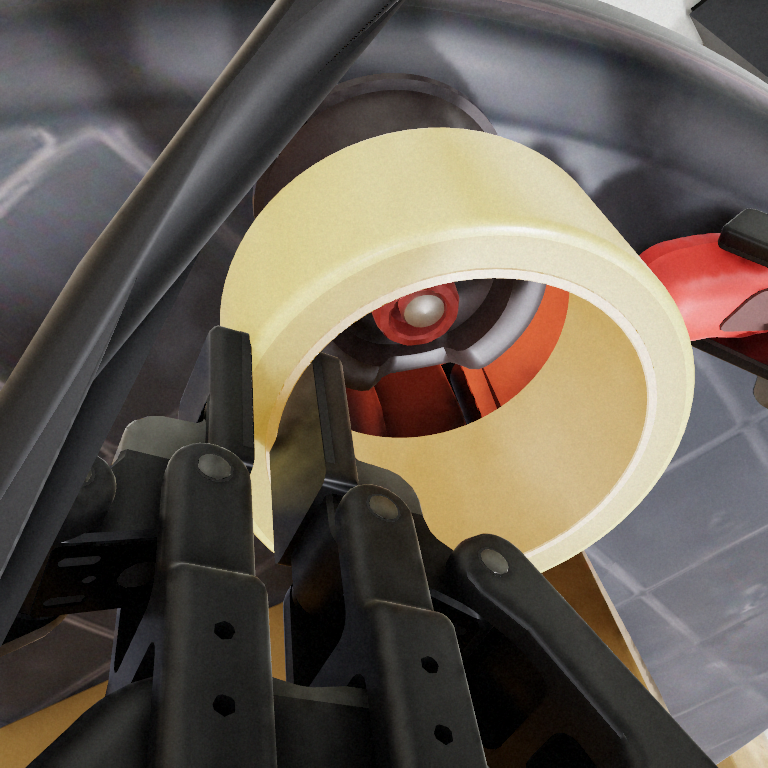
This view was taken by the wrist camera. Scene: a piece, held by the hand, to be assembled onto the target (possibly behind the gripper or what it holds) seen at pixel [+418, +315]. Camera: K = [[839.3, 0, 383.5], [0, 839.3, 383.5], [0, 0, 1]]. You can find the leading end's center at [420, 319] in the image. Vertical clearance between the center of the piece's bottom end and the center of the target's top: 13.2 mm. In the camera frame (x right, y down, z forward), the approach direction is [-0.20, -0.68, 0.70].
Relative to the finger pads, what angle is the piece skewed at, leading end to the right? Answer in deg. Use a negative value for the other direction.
0
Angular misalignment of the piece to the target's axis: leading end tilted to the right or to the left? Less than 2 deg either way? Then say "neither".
neither
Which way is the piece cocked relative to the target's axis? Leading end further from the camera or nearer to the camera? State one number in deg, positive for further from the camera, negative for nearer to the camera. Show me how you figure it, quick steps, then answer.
Leading end at [420, 319]
30 mm back along its center line: [445, 390]
If it were straight, that would be at [451, 402]
The difference has a component of 12.8 px nearer to the camera
At about 3.04 px/mm, that's 12.8 / 3.04 = 4.2 mm
Its tail end leans asin(4.2 / 30) = 8° that way, so its leading end points further from the camera
Final answer: 8
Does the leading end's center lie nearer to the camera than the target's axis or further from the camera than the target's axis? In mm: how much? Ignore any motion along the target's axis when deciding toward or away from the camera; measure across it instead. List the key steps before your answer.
Leading end at [420, 319], target at [418, 315]
Gap along the axis ≈ 13.2 mm
Pushed straight on, it lands at [408, 287]
Its miss has a component of 29.4 px nearer to the camera
Scale that way ≈ 2.88 px/mm
Offset = 29.4 / 2.88 = 10.2 mm
Final answer: nearer, 10.2 mm
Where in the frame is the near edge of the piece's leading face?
[354, 140]
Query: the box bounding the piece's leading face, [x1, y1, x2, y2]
[221, 126, 610, 466]
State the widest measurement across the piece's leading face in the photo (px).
396 px
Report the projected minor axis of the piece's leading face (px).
331 px
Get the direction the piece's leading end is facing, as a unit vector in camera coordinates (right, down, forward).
[-0.15, -0.59, 0.80]
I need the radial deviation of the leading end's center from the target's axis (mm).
10.2 mm
